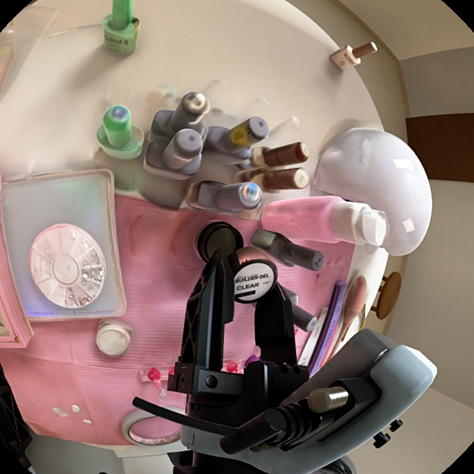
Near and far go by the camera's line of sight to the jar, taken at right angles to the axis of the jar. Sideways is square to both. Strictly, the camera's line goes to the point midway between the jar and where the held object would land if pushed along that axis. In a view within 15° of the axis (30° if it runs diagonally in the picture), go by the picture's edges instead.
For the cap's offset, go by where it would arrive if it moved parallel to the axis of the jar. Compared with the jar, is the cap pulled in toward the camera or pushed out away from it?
Pushed out
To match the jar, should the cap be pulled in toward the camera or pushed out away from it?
Pulled in
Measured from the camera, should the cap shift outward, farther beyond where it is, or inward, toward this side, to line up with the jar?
Inward
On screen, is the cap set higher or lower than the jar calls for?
lower
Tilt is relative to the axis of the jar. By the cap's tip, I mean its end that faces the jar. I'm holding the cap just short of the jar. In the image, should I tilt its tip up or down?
Down
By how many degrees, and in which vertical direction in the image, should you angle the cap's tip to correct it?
15.8° down
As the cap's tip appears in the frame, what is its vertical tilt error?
Tip tilted up
